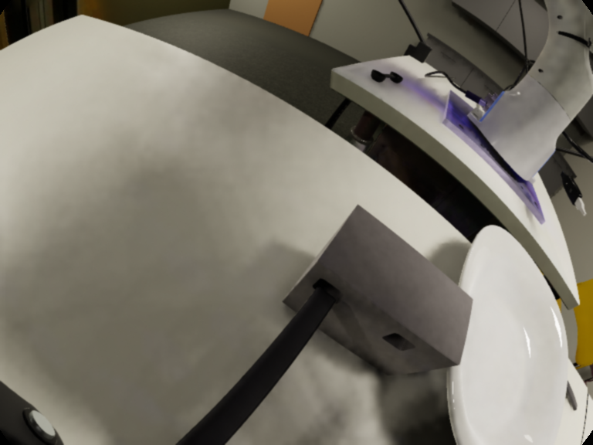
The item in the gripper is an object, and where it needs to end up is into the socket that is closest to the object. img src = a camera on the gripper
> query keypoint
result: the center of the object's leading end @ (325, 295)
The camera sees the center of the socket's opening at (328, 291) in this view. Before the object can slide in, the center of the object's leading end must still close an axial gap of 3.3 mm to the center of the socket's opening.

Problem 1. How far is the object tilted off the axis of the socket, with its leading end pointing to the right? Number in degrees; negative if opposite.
2
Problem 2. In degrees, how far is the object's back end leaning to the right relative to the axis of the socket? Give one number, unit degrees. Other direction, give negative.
-2
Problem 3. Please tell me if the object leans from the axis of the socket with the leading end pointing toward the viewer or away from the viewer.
toward
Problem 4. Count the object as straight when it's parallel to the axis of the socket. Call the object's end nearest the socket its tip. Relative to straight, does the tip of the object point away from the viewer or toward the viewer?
toward
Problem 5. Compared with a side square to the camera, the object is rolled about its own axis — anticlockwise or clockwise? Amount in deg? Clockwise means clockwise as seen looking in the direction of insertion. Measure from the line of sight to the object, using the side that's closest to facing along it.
clockwise, 2°
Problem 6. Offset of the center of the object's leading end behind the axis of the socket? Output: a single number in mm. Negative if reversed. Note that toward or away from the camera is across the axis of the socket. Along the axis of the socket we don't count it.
-1.9
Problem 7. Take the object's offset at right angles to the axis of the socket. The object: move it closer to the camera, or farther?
Farther
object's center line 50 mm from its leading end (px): (237, 404)
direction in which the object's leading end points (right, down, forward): [0.58, -0.58, 0.57]
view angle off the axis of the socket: 61°
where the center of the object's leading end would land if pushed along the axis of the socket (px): (329, 289)
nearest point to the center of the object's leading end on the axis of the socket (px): (324, 298)
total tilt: 3°
